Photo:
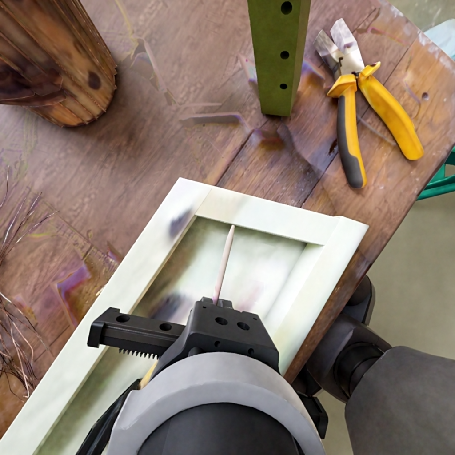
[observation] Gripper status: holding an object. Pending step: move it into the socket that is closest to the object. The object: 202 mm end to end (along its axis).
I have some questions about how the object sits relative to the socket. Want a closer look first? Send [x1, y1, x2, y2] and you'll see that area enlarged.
[140, 10, 400, 270]
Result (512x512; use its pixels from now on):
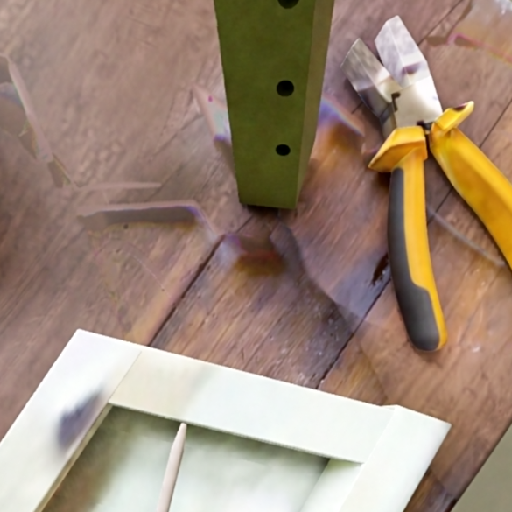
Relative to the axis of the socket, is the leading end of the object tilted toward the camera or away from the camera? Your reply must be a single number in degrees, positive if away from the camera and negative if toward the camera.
-4
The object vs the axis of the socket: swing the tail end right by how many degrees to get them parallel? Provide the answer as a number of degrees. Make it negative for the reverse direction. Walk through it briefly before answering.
Leading end at [184, 423]
30 mm back along its center line: [168, 490]
If it were straight, that would be at [164, 490]
The difference has a component of 3.4 px right
At about 2.29 px/mm, that's 3.4 / 2.29 = 1.5 mm
Its tail end leans asin(1.5 / 30) = 3° that way, so its leading end points left
Answer: -3
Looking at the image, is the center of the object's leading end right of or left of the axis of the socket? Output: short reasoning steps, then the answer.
Leading end at [184, 423], socket at [285, 88]
Gap along the axis ≈ 150.9 mm
Pushed straight in, it lands at [281, 87]
Its miss has a component of 4.2 px left
Scale that way ≈ 2.32 px/mm
Offset = 4.2 / 2.32 = 1.8 mm
Answer: left
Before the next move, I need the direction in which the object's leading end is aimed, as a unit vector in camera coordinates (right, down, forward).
[0.23, -0.97, -0.07]
